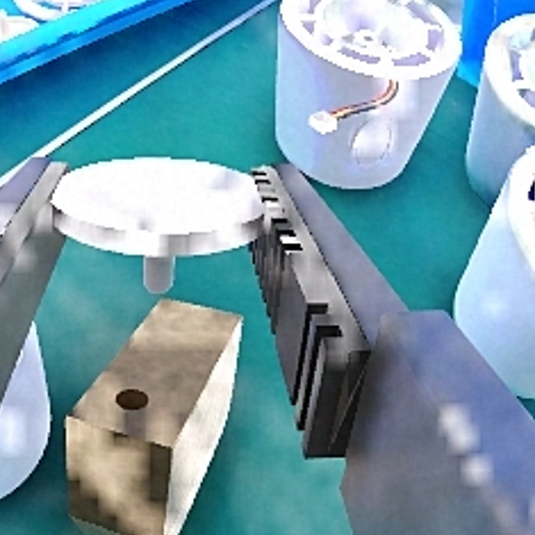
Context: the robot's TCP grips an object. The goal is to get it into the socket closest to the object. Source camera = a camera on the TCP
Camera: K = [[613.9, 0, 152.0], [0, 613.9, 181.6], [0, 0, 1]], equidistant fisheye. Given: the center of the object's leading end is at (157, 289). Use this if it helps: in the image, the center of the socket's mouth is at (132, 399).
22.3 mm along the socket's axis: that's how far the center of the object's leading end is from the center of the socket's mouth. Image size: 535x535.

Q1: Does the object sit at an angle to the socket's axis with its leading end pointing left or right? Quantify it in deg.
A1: right, 1.7 degrees
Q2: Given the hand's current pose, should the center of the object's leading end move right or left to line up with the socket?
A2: left
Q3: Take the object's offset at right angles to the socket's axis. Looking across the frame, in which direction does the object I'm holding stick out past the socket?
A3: To the right.
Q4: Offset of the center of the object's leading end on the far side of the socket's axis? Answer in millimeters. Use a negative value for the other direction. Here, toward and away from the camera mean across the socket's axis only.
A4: -0.3
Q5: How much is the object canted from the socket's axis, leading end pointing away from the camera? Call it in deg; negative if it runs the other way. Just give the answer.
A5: -0.6
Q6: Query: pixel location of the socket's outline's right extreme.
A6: (149, 400)
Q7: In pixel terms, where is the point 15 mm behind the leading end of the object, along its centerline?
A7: (160, 197)
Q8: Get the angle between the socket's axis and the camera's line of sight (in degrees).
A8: 51.4 degrees
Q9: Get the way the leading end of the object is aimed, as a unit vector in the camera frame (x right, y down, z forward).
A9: [-0.02, 0.95, 0.30]
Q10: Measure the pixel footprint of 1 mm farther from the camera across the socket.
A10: 3.6
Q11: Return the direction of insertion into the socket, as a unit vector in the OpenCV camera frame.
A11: [-0.05, 0.95, 0.31]
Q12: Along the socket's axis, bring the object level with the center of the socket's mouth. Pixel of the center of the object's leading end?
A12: (150, 401)
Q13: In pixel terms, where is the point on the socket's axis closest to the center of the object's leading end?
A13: (137, 287)
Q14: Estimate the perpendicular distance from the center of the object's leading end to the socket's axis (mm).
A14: 3.2 mm
